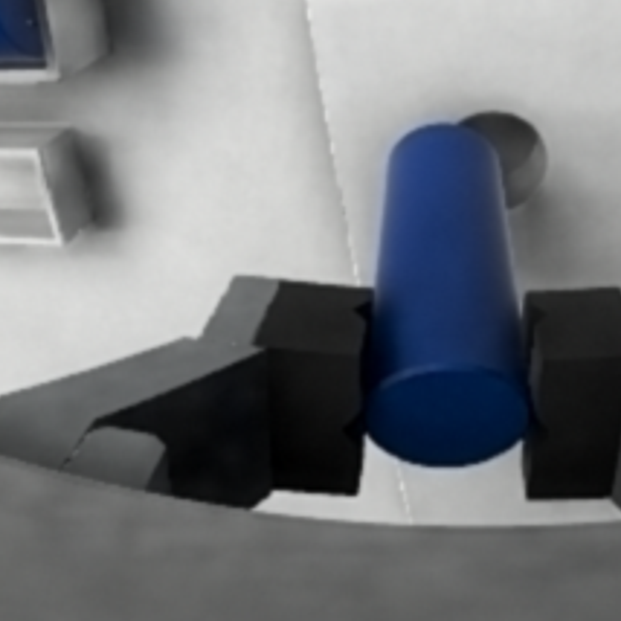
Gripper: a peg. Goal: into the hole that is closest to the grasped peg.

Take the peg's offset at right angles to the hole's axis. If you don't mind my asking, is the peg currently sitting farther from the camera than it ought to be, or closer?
closer

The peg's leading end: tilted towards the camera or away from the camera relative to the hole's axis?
Towards

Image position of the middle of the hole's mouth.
(491, 163)

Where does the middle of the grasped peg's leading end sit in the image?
(443, 169)

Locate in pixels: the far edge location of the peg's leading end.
(446, 214)

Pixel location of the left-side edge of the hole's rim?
(435, 167)

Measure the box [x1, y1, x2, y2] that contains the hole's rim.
[435, 112, 547, 212]

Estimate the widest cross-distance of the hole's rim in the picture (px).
113 px

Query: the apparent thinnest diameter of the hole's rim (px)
100 px

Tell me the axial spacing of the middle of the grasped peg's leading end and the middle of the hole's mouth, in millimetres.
6 mm

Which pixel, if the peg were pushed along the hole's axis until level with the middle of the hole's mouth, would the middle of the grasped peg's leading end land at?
(443, 155)

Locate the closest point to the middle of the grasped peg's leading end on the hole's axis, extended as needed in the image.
(493, 178)

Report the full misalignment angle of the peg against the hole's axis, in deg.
9°
